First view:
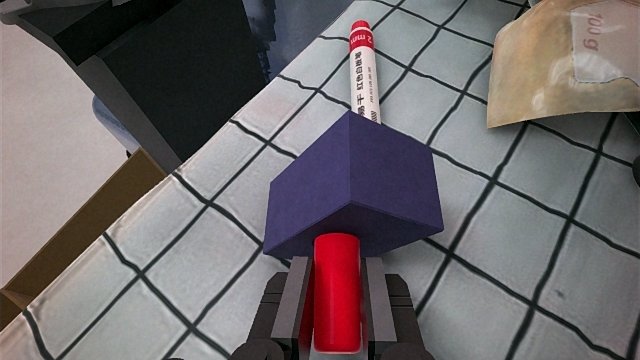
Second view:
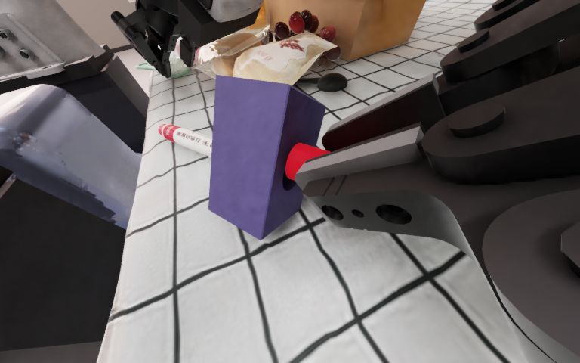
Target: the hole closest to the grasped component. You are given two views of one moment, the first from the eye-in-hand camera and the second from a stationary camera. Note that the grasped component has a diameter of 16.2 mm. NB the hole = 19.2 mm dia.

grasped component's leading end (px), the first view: (336, 240)
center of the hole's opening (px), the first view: (336, 243)
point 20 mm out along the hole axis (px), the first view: (336, 297)
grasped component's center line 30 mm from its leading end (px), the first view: (337, 329)
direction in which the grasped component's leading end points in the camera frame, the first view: [0.02, -0.87, 0.49]
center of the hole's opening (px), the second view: (293, 171)
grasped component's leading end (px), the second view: (295, 161)
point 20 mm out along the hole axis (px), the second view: (334, 186)
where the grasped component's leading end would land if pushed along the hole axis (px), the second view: (292, 160)
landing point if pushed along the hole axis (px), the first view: (336, 237)
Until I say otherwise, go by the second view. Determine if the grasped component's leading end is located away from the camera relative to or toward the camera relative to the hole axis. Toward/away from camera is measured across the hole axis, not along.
toward
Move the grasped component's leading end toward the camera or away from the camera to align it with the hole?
away
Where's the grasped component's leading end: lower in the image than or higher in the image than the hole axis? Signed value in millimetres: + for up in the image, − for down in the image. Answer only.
5
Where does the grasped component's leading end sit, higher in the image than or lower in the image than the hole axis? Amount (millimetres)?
higher, 5 mm
